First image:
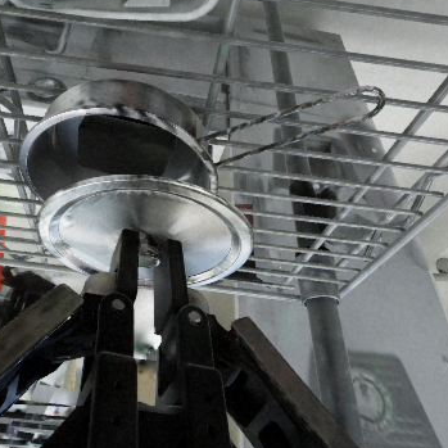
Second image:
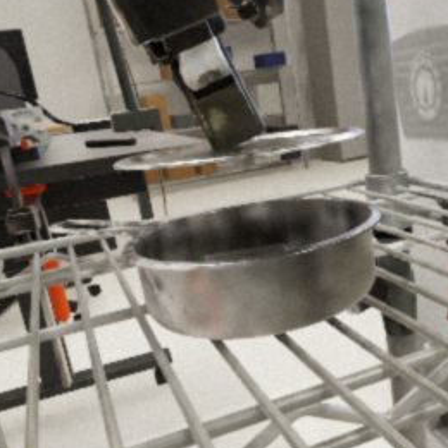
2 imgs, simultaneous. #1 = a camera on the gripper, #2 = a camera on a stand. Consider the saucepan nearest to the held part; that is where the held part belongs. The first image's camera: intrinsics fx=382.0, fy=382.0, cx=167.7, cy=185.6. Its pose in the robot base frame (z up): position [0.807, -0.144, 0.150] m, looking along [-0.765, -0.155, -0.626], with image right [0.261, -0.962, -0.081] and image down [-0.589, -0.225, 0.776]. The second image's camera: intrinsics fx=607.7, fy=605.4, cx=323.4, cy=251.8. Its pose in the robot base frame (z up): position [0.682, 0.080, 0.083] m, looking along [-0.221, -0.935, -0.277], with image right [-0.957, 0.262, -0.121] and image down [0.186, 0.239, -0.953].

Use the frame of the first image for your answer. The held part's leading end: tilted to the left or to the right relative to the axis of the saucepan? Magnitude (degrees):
1° left

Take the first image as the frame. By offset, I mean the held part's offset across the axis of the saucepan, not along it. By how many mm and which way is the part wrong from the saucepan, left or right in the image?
17 mm right

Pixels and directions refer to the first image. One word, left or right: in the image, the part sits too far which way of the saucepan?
right

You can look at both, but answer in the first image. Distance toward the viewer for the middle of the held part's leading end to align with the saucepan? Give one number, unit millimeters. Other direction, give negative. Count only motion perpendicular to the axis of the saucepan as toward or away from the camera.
4

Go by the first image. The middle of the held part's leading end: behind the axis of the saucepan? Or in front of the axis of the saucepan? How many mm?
4 mm behind
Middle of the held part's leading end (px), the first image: (145, 241)
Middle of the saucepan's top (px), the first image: (118, 185)
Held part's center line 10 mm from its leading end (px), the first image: (143, 260)
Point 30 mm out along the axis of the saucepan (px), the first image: (108, 236)
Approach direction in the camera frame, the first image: [0.08, -0.78, 0.63]
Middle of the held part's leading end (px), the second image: (242, 150)
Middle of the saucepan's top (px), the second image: (253, 224)
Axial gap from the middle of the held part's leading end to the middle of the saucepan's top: 27 mm
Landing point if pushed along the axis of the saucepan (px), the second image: (252, 215)
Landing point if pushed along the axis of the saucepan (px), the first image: (151, 196)
